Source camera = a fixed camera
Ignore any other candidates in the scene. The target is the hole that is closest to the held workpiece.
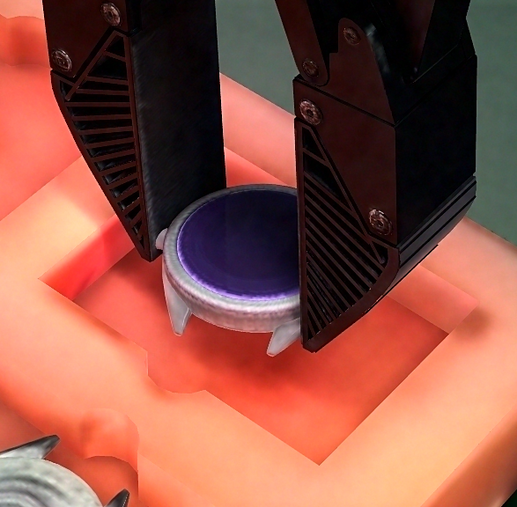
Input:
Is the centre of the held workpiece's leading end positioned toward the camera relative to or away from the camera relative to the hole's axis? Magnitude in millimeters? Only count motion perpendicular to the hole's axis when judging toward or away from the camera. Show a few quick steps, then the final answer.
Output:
Lower end at (259, 276), hole at (258, 290)
Gap along the axis ≈ 3.5 mm
Pushed straight in, it lands at (259, 287)
Its miss has a component of 3.4 px away from the camera
Scale that way ≈ 3.31 px/mm
Offset = 3.4 / 3.31 = 1.0 mm
So: Away, 1.0 mm
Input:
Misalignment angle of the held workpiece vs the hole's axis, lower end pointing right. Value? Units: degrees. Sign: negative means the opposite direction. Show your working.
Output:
Lower end at (259, 276)
10 mm back along its center line: (259, 242)
If it were straight, that would be at (260, 244)
The difference has a component of 1.6 px left
At about 4.63 px/mm, that's 1.6 / 4.63 = 0.3 mm
Its top leans asin(0.3 / 10) = 2° that way, so its lower end points right
So: 2
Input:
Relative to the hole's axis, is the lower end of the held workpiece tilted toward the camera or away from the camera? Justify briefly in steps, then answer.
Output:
If it were straight, the held workpiece would be seen about 44° from end-on
It's seen about 47° from end-on
Its top leans 47 - 44 = 3° away from the camera, so its lower end points toward the camera
So: Toward
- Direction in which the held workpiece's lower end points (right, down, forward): [0.01, 0.74, 0.68]
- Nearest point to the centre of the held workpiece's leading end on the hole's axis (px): (259, 279)
